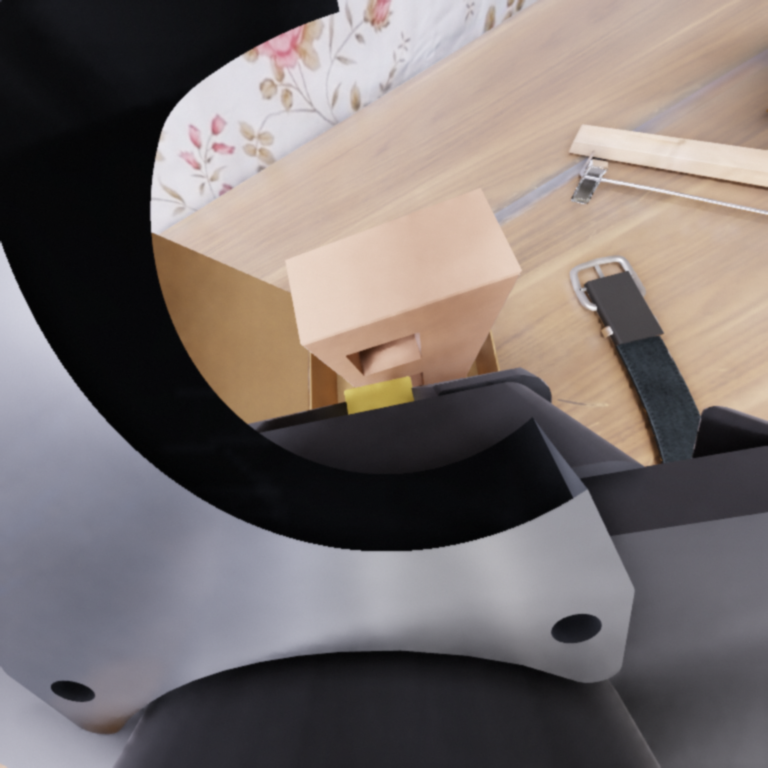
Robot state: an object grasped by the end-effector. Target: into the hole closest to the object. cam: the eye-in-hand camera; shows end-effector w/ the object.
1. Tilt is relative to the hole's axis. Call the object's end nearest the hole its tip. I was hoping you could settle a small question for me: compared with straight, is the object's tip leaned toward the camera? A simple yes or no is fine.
Yes

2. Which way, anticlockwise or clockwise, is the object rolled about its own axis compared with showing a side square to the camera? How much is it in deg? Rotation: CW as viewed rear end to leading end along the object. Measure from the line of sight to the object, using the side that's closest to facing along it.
Anticlockwise, 5°

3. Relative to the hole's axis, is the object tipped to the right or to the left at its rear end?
Left

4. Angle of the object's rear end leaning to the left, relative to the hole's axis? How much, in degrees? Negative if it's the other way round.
4

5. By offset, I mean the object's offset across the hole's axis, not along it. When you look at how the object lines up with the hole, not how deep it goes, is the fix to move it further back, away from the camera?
No

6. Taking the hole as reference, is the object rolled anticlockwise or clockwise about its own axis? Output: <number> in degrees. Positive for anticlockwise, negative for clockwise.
-3
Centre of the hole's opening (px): [387, 357]
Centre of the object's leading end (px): [380, 388]
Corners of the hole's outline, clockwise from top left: [345, 355], [419, 332], [421, 358], [364, 376]
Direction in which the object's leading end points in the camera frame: [-0.19, -0.96, 0.21]
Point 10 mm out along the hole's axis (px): [393, 376]
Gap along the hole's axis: 12.9 mm
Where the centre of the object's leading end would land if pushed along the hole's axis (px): [374, 364]
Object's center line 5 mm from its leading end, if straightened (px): [383, 398]
